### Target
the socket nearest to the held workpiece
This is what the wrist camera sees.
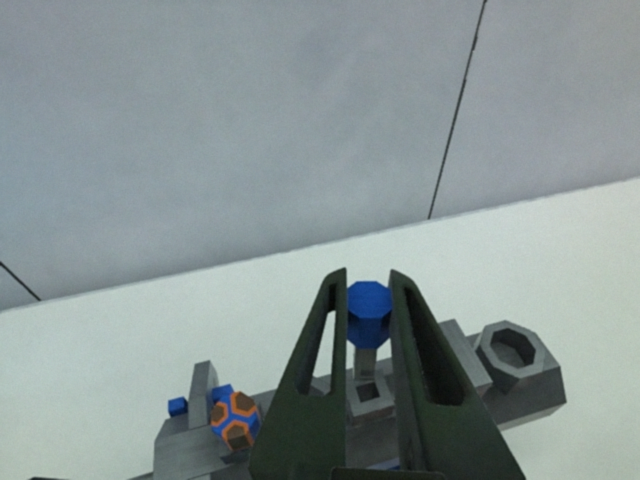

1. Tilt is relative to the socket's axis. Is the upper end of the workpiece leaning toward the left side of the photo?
Yes

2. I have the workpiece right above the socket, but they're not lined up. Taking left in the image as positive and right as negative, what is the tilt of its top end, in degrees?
2.8°

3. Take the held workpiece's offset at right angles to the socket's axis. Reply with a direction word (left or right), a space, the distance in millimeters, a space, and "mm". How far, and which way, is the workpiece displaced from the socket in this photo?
left 3 mm

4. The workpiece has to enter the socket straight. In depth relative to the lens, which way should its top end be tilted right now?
Toward the lens

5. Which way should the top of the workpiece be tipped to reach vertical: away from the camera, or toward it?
toward

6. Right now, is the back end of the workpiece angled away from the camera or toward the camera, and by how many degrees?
Away from the camera, 9.6 degrees

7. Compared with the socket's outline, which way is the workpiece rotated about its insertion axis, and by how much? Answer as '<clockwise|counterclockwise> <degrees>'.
clockwise 16.1

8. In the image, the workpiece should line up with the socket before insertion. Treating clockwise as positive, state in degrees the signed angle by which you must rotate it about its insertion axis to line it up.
-16.1°

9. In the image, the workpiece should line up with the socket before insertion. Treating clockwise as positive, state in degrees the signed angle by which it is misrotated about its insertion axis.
+16.1°
